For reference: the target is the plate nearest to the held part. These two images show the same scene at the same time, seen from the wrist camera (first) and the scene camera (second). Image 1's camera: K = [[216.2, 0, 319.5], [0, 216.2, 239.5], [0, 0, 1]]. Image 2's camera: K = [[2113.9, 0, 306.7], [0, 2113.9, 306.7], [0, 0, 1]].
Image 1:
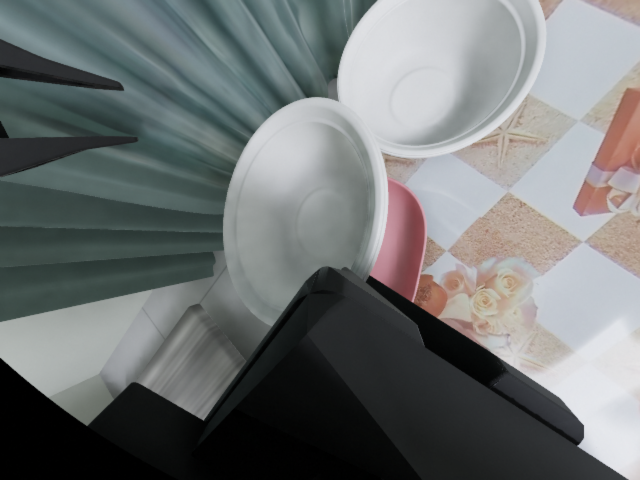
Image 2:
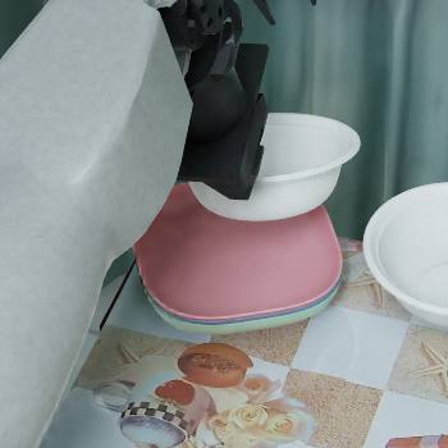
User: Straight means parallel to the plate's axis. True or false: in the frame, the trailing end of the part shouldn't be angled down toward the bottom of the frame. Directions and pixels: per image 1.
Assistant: False

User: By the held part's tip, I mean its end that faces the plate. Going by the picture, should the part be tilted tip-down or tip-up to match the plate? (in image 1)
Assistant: tip-up

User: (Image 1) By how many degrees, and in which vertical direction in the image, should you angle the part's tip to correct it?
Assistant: 5.0° up

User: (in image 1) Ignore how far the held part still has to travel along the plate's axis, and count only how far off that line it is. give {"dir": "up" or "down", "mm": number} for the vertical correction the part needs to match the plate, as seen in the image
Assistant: {"dir": "down", "mm": 23.5}

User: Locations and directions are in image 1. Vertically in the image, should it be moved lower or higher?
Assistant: Lower

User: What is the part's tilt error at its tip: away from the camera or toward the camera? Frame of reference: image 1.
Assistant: The tip is off by 21.0° toward the camera.

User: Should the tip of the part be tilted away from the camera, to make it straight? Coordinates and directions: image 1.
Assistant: Yes

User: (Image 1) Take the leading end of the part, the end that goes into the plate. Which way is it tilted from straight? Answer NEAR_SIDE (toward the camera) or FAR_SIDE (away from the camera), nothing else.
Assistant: NEAR_SIDE

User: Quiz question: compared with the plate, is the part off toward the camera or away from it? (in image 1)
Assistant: Away from it
